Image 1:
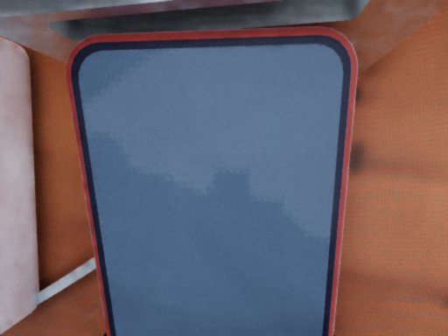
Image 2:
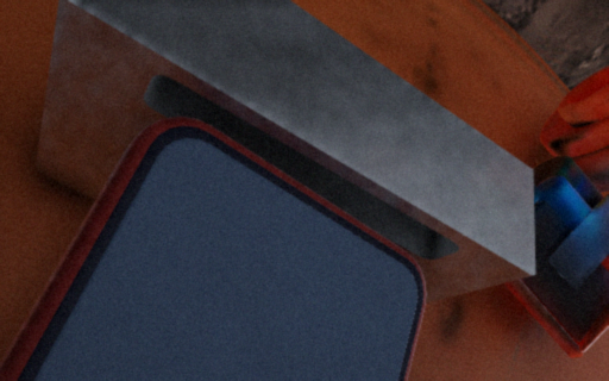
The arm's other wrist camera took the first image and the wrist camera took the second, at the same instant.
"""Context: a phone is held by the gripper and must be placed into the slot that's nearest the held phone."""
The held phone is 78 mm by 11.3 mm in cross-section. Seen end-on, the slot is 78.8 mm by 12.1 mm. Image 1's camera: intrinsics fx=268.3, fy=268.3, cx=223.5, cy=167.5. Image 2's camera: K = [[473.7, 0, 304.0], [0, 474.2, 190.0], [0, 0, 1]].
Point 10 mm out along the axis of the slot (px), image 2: (304, 219)
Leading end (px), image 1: (208, 32)
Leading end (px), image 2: (309, 196)
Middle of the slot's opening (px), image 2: (315, 181)
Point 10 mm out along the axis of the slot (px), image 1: (197, 61)
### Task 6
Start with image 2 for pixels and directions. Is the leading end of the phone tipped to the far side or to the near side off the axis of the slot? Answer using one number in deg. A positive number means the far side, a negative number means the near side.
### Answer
-9
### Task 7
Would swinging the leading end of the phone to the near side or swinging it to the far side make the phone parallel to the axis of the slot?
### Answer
Far side
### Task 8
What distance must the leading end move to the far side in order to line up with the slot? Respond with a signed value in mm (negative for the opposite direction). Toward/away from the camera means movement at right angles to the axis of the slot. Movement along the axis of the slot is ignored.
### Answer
-5.3
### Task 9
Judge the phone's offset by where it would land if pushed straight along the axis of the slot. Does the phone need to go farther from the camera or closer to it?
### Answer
Closer to the camera, by 5.3 mm.
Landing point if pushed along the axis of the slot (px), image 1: (208, 29)
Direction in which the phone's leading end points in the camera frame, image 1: [-0.02, -0.97, -0.24]
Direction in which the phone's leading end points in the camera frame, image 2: [0.33, -0.85, 0.40]
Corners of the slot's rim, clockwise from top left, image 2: (155, 68), (465, 248), (429, 261), (140, 102)
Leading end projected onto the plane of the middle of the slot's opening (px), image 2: (310, 193)
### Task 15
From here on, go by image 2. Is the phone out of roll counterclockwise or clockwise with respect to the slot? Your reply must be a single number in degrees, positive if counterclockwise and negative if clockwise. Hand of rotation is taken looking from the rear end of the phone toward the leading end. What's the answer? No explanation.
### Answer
-7
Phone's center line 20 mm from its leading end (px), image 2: (278, 277)
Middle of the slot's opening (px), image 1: (197, 21)
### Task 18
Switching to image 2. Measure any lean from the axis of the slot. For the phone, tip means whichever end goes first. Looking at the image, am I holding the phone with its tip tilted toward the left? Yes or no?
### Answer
No
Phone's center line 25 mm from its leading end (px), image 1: (211, 126)
